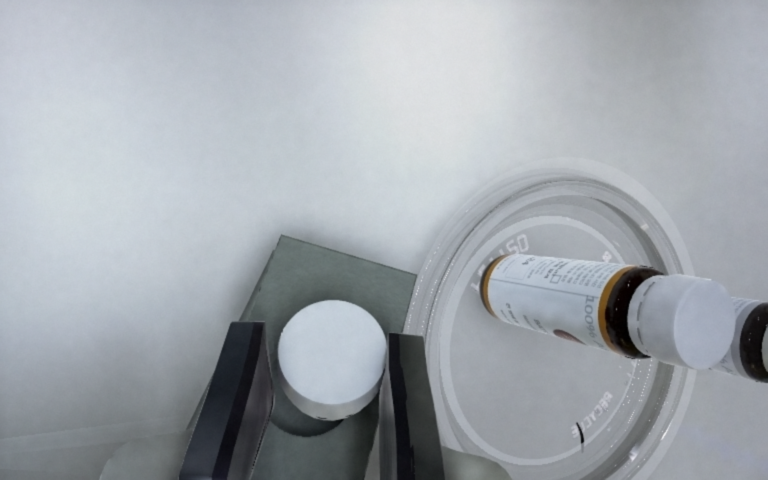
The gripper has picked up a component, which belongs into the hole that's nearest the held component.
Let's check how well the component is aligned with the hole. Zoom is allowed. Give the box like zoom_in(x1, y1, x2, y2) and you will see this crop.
zoom_in(180, 230, 430, 480)
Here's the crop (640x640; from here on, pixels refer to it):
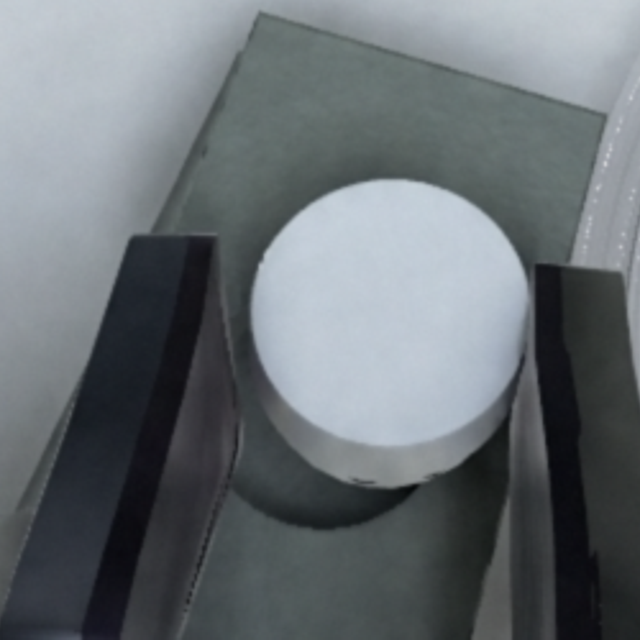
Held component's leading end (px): [387, 361]
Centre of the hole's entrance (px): [328, 396]
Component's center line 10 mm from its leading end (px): [391, 320]
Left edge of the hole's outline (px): [200, 393]
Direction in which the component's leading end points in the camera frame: [-0.11, 0.51, 0.85]
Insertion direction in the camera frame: [-0.12, 0.42, 0.90]
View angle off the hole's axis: 10°
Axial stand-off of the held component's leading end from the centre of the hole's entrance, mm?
Can't tell exactly from nearly end-on: probably 7 to 22 mm. A look from the side would help.
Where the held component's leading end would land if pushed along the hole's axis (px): [381, 396]
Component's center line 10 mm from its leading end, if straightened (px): [392, 334]
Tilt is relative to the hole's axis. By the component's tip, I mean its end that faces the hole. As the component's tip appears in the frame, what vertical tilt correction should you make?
Tip tilted up
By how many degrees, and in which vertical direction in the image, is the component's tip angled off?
6° down
